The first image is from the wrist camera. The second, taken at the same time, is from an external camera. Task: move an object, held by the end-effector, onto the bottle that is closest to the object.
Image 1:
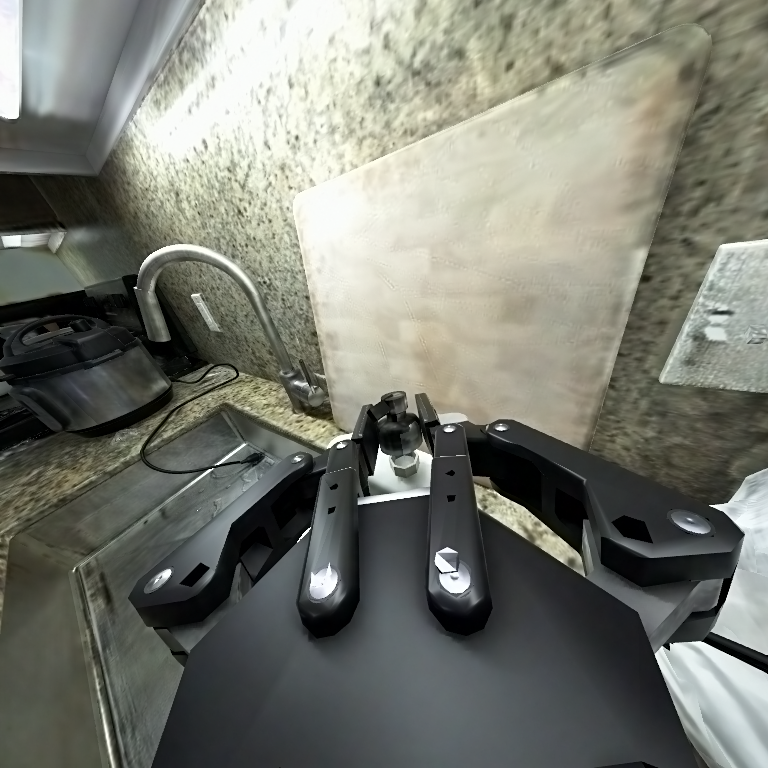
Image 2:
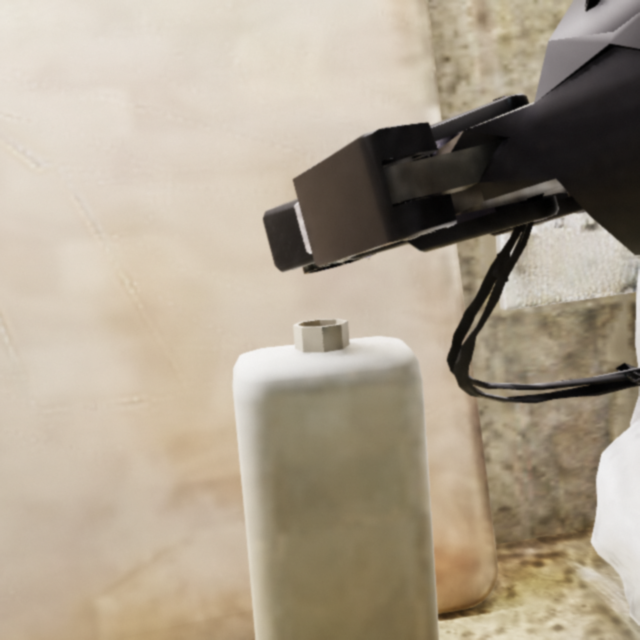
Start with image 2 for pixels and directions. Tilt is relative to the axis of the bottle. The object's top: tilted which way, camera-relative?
Away from the camera.
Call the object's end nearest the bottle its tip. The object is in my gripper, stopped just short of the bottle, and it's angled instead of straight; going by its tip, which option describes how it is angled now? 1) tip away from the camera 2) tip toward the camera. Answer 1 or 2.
2
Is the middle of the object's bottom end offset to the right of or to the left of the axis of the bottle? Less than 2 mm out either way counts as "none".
right
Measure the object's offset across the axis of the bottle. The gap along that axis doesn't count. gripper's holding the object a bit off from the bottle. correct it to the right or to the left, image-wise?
to the left
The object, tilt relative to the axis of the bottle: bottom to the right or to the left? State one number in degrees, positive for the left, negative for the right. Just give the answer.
-11
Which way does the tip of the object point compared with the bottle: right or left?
Right
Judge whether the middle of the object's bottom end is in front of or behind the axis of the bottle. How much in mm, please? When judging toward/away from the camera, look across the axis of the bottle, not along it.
5 mm in front
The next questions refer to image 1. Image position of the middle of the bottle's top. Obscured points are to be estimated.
(403, 456)
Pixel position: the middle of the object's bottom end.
(401, 444)
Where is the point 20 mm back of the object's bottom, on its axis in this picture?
(396, 412)
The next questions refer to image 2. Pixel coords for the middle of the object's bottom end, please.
(336, 266)
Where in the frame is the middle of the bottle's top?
(320, 323)
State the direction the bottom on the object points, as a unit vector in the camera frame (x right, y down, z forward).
[0.27, 0.96, -0.05]
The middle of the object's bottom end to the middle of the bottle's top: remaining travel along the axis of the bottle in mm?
20 mm
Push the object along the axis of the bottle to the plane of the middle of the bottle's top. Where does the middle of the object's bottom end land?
(340, 323)
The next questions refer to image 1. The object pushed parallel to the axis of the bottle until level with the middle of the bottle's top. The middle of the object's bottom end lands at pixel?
(406, 467)
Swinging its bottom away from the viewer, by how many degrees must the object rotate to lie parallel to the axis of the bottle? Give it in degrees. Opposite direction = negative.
16
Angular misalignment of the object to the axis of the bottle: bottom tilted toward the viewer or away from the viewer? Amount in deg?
16 degrees toward
